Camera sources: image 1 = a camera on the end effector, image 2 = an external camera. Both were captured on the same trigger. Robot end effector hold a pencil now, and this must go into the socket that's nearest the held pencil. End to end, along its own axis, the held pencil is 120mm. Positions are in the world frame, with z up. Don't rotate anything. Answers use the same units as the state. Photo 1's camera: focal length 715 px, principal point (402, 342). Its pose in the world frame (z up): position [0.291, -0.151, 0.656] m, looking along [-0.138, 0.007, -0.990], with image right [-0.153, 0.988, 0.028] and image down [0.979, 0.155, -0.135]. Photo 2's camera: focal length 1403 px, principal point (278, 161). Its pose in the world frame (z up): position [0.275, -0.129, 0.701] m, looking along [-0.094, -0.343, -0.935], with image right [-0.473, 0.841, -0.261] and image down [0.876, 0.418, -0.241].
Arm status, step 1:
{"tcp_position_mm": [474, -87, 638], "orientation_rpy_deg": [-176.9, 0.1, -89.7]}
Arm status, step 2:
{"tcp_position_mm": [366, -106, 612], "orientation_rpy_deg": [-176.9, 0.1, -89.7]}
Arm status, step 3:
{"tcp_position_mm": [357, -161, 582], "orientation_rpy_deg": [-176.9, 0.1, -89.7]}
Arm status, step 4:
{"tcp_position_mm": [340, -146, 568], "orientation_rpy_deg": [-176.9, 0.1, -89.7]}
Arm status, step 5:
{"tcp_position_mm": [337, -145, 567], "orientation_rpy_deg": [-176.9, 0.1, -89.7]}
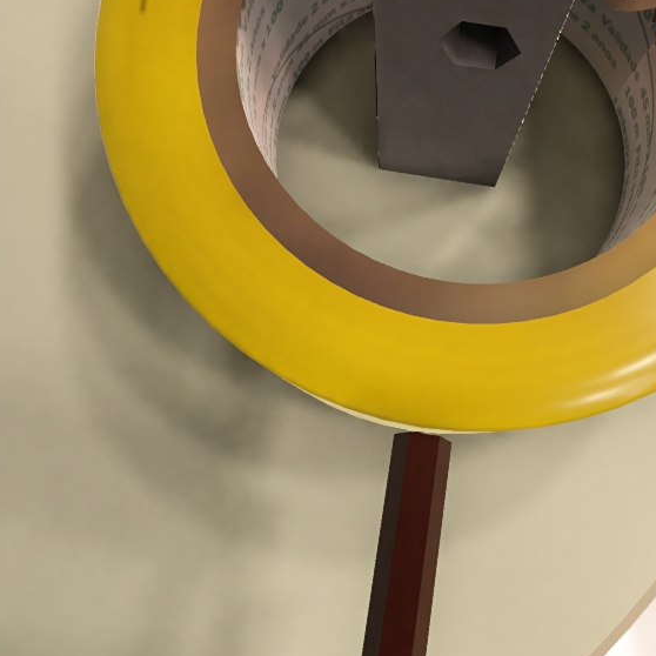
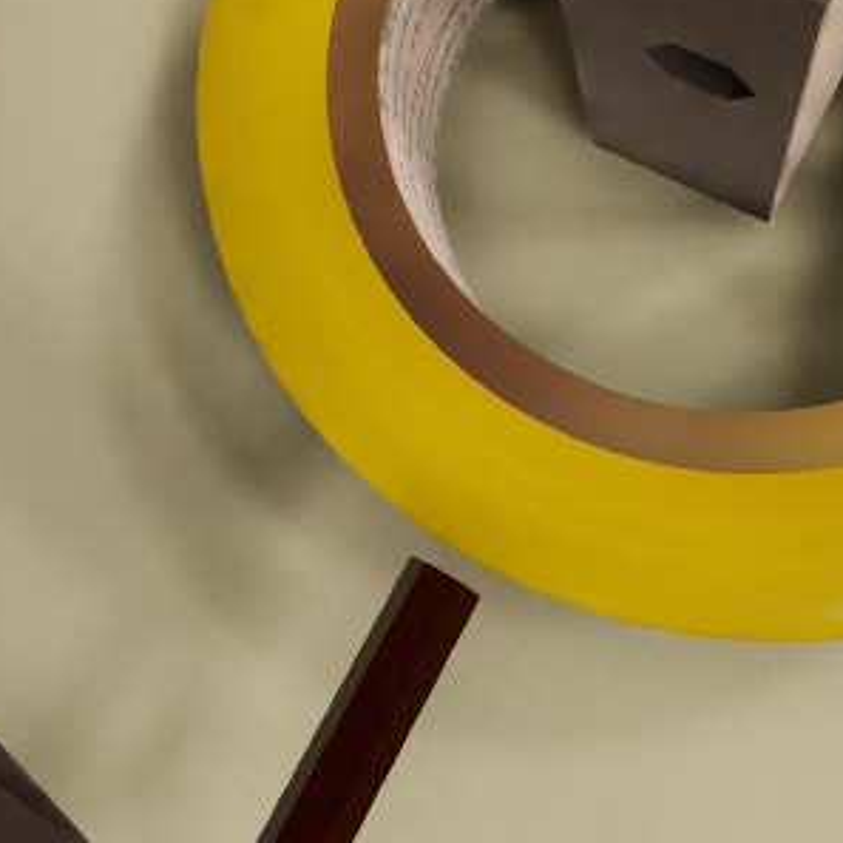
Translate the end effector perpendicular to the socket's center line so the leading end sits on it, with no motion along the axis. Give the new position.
[337, -145, 567]
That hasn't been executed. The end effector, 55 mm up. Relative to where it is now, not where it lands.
[0, 0, 55]
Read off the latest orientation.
[-176.9, 0.1, -89.7]
